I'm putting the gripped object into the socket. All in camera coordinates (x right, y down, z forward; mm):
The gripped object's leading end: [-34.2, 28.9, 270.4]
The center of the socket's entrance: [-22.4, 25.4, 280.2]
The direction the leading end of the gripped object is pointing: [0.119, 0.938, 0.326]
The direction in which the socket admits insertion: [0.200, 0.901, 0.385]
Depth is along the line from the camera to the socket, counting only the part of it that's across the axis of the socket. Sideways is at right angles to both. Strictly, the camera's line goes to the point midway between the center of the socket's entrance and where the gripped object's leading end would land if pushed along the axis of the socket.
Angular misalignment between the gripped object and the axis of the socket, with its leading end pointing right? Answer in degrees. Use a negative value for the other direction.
-5
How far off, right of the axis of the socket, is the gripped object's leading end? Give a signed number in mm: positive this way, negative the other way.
-13.4
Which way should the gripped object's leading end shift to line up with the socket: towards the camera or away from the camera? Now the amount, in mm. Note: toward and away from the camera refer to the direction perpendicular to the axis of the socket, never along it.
away, 7.6 mm
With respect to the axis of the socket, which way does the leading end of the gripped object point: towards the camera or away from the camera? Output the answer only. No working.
towards
